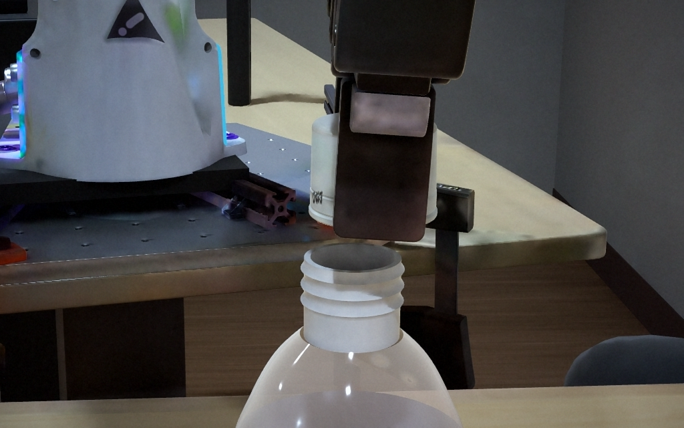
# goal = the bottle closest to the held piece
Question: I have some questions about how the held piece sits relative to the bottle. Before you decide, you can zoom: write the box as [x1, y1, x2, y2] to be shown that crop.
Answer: [200, 120, 440, 360]
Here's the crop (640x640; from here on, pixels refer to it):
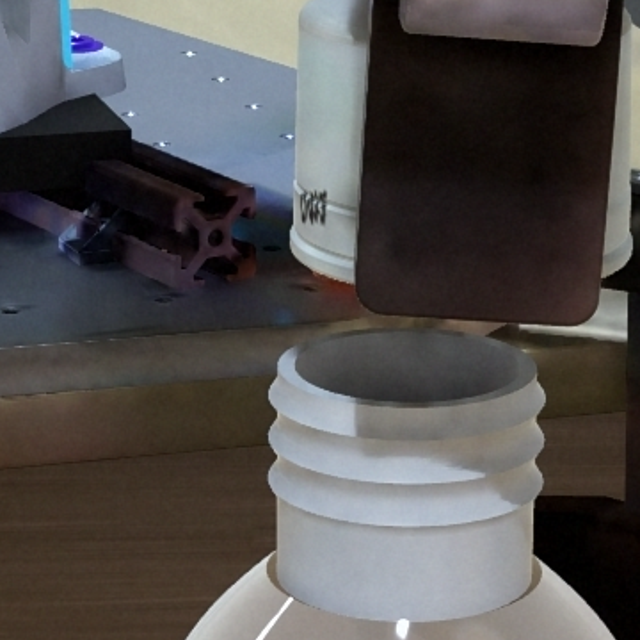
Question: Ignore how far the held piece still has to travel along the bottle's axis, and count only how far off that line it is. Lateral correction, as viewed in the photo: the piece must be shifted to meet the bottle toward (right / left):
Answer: Left
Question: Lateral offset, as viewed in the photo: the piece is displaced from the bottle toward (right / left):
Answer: Right
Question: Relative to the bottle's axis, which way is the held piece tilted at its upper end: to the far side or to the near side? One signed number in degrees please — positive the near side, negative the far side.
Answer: 0
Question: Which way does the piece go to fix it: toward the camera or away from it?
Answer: Away from the camera, 3.9 mm.
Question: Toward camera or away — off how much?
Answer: 3.9 mm toward the camera.
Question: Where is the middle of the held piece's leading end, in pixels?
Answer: (460, 249)
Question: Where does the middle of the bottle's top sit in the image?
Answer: (407, 366)
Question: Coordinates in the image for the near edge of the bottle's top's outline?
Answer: (405, 408)
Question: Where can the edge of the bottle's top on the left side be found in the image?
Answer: (276, 363)
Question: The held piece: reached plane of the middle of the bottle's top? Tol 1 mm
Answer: No
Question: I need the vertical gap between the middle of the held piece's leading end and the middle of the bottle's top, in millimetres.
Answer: 12.9
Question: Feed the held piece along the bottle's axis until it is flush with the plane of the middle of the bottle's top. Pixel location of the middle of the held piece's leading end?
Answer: (458, 380)
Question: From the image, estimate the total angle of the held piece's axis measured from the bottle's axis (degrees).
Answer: 0
